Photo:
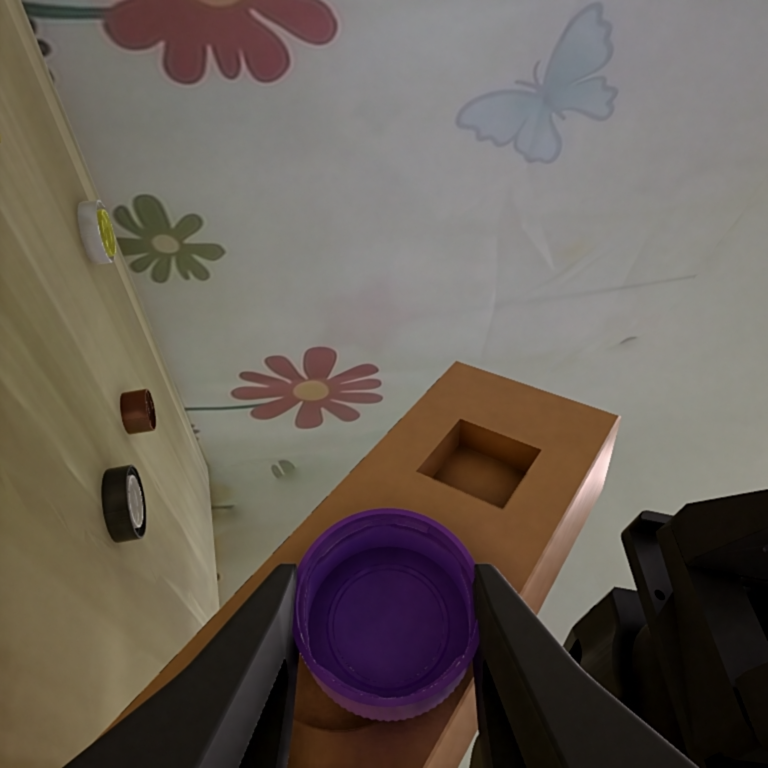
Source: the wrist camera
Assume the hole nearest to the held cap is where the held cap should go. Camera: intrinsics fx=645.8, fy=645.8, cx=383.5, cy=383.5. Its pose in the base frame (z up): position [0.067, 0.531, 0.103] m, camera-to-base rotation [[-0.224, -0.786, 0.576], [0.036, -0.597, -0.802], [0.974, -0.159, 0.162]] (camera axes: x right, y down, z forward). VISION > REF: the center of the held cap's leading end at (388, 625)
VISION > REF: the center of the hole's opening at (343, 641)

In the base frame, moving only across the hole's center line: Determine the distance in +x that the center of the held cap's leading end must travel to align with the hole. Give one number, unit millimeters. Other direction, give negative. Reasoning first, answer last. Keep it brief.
Move right ≈ -8.7 mm, along [-0.12, 0.04, 0.99]
Move away from the camera ≈ 4.8 mm, along [0.95, -0.28, 0.13]
x: -8.7 × -0.12 + 4.8 × 0.95 = 5.6 mm
Answer: +5.6

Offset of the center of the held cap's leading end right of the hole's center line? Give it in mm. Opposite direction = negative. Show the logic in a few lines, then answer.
Leading end at (388, 625), hole at (343, 641)
Gap along the axis ≈ 11.7 mm
Pushed straight in, it lands at (389, 659)
Its miss has a component of 44.5 px right
Scale that way ≈ 5.13 px/mm
Offset = 44.5 / 5.13 = 8.7 mm
Answer: +8.7

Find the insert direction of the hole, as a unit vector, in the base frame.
[-0.28, -0.96, 0.00]

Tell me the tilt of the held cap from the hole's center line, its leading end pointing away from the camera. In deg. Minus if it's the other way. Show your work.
Leading end at (388, 625)
10 mm back along its center line: (387, 610)
If it were straight, that would be at (387, 593)
The difference has a component of 15.4 px towards the camera
At about 5.13 px/mm, that's 15.4 / 5.13 = 3.0 mm
Its rear end leans asin(3.0 / 10) = 17° that way, so its leading end points away from the camera
Answer: +17

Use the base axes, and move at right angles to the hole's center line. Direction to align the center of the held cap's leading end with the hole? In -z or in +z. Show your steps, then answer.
Move right ≈ -8.7 mm, along [-0.12, 0.04, 0.99]
Move away from the camera ≈ 4.8 mm, along [0.95, -0.28, 0.13]
z: -8.7 × 0.99 + 4.8 × 0.13 = -8.0 mm
Answer: -z

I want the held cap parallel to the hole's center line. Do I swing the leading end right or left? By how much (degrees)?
left, 1°

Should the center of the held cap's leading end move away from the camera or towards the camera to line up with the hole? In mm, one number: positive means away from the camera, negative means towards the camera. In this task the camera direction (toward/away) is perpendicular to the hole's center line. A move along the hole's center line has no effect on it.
+4.8

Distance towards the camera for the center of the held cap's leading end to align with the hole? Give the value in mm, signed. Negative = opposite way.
-4.8
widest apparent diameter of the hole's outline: 175 px
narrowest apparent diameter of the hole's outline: 159 px
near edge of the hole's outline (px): (348, 730)
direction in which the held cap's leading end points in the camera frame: [0.02, 0.57, 0.82]
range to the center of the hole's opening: 13.8 cm
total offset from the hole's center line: 9.9 mm
